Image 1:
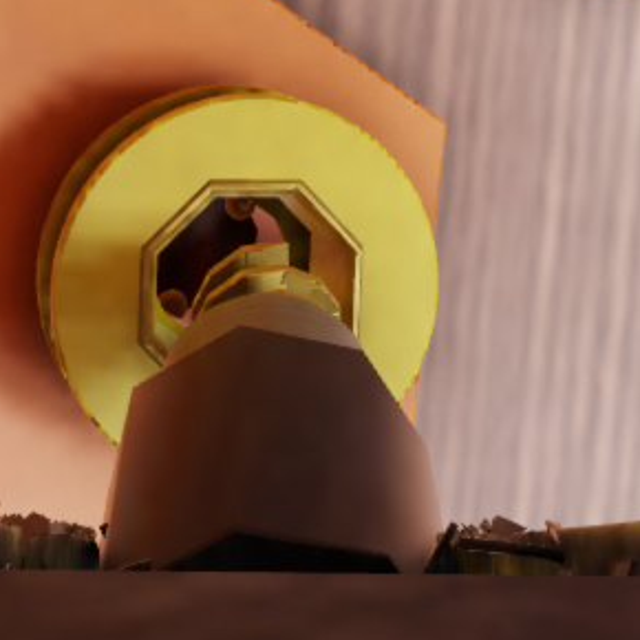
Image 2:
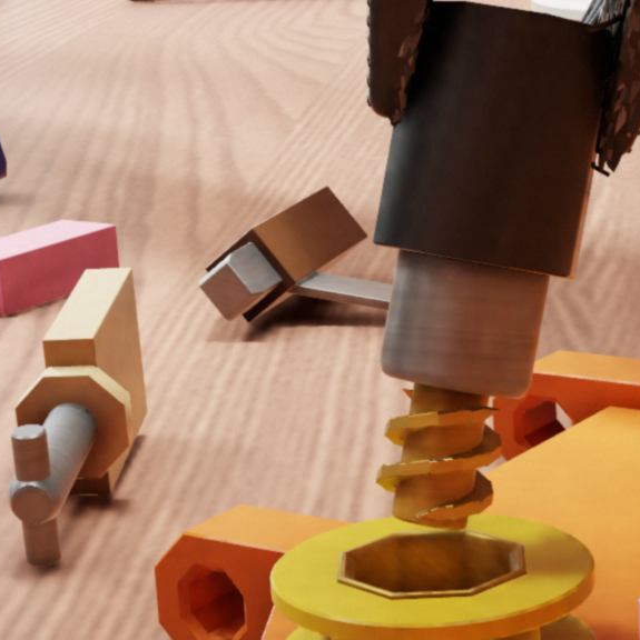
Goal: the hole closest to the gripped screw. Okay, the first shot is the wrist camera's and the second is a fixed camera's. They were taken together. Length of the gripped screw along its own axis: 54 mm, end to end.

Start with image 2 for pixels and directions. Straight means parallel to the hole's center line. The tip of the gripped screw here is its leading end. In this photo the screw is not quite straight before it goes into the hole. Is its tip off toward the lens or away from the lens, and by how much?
Toward the lens, 13°
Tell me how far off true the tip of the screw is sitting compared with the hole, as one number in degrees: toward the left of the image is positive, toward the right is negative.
14°
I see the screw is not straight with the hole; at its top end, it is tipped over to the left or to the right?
It is tipped to the right.
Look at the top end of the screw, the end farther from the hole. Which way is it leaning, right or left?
Right
